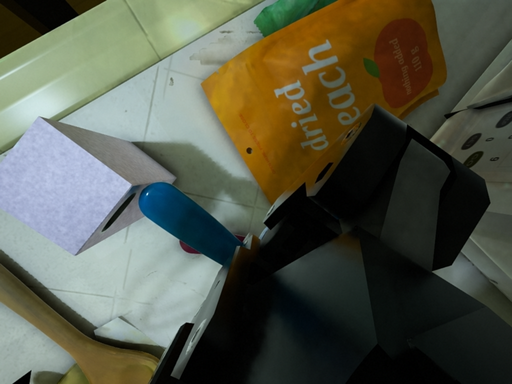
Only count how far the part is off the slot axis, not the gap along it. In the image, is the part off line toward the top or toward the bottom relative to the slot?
Toward the top

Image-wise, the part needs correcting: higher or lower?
Lower

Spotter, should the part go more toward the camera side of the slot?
No

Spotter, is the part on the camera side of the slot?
Yes

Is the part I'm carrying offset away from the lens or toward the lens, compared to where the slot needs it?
It's offset toward the lens.
